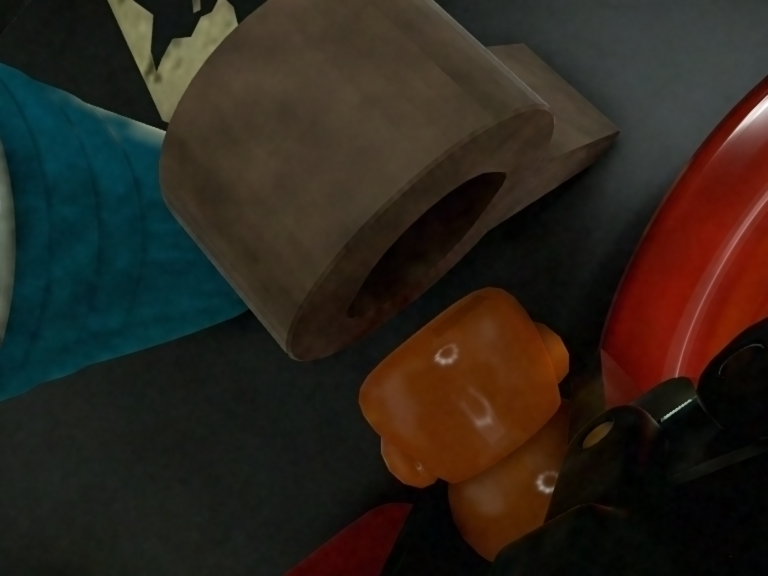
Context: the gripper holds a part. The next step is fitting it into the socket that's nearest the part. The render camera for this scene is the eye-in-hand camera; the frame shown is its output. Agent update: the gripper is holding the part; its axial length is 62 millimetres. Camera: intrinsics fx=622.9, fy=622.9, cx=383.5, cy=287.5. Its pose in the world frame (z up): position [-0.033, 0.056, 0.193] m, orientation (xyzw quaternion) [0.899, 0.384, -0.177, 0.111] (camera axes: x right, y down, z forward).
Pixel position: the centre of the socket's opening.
(427, 246)

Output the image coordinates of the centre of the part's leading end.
(417, 332)

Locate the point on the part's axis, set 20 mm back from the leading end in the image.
(484, 416)

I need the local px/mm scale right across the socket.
5.1

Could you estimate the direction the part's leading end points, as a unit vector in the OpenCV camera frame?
[-0.62, -0.77, 0.14]

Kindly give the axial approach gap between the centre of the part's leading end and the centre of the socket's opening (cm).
1.12

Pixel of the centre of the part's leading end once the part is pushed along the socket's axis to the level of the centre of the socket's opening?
(379, 289)

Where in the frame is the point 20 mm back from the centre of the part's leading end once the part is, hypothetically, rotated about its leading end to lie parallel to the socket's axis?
(489, 412)

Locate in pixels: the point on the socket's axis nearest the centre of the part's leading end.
(466, 288)

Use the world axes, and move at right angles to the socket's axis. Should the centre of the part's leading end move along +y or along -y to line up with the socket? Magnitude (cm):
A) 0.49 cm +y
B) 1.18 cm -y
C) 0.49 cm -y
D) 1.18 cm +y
D

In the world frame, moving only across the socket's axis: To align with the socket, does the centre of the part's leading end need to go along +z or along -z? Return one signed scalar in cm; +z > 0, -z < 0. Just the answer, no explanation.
-0.44

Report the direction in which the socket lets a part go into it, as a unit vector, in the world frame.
[-1.00, -0.01, 0.00]

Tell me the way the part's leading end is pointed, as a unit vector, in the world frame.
[-0.99, 0.08, 0.07]

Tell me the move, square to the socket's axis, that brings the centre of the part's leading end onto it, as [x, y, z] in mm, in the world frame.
[-0.2, 11.8, -4.4]

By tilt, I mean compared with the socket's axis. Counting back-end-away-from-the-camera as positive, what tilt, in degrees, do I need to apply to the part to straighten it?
-6 degrees

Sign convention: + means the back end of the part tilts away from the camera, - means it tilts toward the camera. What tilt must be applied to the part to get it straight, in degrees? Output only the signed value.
-6
